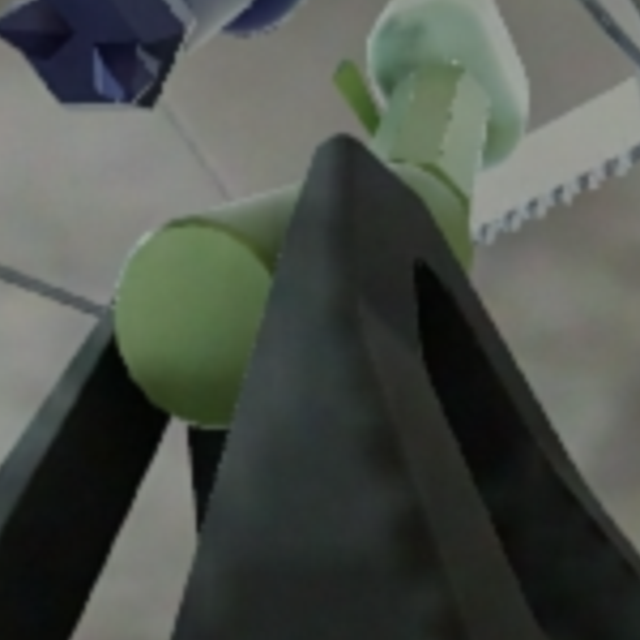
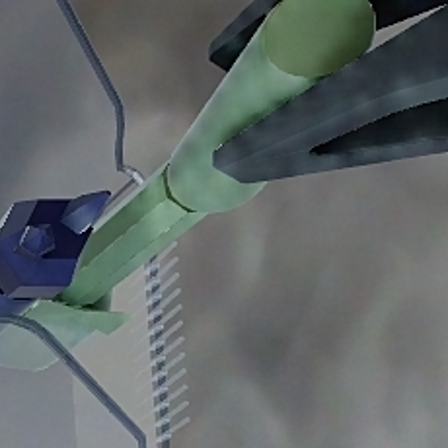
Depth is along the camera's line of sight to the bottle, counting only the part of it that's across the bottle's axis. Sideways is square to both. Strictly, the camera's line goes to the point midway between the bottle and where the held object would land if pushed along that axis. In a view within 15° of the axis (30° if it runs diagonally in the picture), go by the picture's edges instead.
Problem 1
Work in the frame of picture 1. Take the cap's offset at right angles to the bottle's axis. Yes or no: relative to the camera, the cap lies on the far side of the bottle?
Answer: Yes
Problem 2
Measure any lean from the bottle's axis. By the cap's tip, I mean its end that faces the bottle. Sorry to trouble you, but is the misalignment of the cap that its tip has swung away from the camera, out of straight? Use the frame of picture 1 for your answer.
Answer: Yes
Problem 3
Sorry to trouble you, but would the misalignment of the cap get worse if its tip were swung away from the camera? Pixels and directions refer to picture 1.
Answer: Yes
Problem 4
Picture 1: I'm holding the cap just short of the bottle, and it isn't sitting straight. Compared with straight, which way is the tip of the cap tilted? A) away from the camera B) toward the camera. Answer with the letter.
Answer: A
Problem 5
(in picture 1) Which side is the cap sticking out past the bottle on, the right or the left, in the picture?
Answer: left
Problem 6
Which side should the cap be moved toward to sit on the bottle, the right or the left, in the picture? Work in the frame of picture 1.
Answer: right
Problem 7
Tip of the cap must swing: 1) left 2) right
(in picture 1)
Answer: 1
